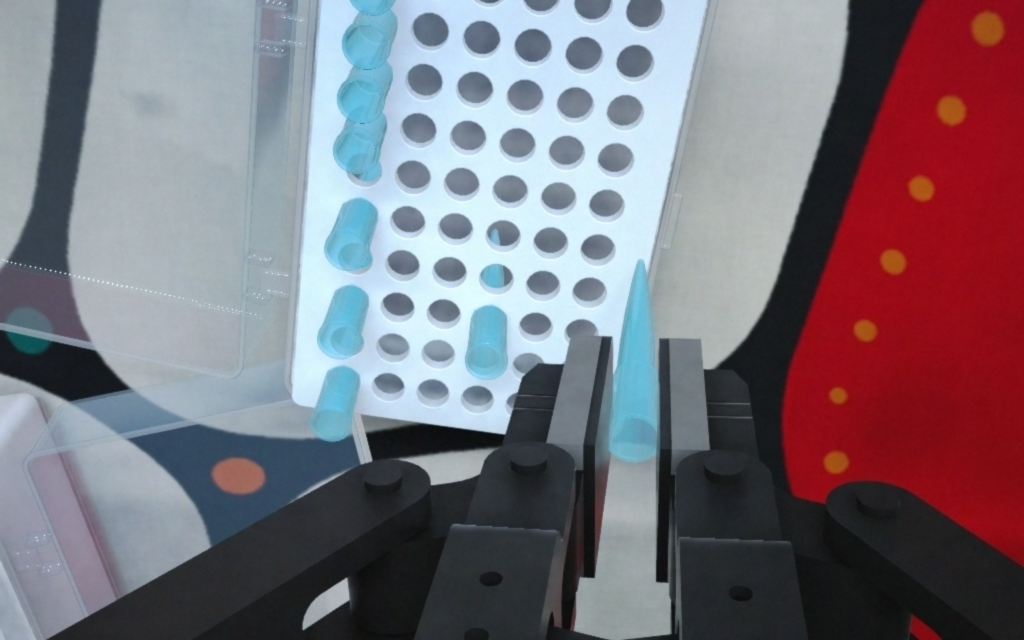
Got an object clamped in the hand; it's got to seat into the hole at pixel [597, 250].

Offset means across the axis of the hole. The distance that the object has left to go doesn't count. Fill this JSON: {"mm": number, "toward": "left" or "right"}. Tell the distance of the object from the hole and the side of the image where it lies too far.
{"mm": 8.9, "toward": "right"}
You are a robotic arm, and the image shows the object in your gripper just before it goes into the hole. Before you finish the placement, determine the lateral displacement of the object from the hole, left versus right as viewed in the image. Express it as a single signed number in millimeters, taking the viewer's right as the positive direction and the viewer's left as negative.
+8.9 mm
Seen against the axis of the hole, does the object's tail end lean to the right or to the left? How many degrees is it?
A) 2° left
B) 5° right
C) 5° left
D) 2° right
C
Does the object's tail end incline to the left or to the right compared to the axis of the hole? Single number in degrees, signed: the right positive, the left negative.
-5
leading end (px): (640, 262)
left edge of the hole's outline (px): (580, 253)
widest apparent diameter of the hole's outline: 34 px
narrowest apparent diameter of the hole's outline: 31 px
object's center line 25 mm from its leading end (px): (638, 313)
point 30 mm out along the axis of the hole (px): (604, 310)
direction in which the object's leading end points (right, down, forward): [0.12, -0.45, 0.89]
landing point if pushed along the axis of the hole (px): (638, 248)
